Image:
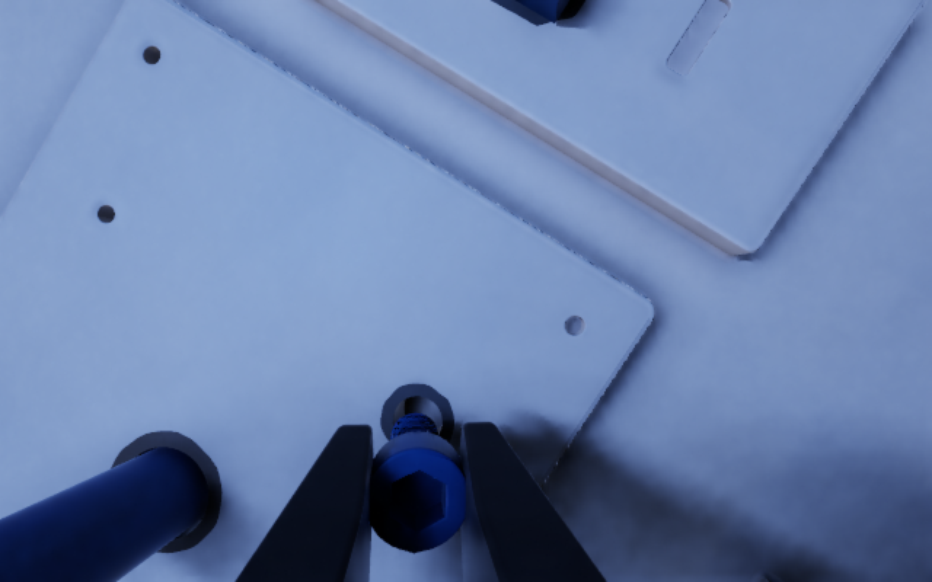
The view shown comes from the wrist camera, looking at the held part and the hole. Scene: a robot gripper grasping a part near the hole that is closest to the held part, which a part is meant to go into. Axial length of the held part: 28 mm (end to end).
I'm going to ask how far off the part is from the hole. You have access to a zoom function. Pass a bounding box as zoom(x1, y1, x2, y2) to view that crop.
zoom(310, 380, 460, 530)
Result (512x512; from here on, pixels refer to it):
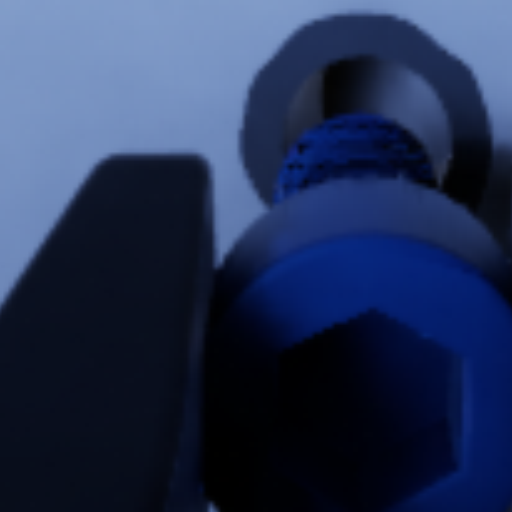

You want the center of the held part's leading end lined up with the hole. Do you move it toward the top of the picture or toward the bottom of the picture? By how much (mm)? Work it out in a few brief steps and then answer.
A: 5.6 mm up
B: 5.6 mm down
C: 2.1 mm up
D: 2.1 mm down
Leading end at x=356, y=190, hole at x=365, y=141
Gap along the axis ≈ 1.5 mm
Pushed straight in, it lands at x=361, y=181
Its miss has a component of 40.2 px toward the bottom of the picture
Scale that way ≈ 19.46 px/mm
Offset = 40.2 / 19.46 = 2.1 mm
So: C
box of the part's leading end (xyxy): [275, 110, 436, 269]
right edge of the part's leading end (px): x=437, y=187
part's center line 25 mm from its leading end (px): x=365, y=378
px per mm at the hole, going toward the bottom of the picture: 19.5
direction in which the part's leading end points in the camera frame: [-0.11, -0.01, 0.99]
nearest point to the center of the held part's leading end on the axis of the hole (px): x=360, y=149
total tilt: 11 deg
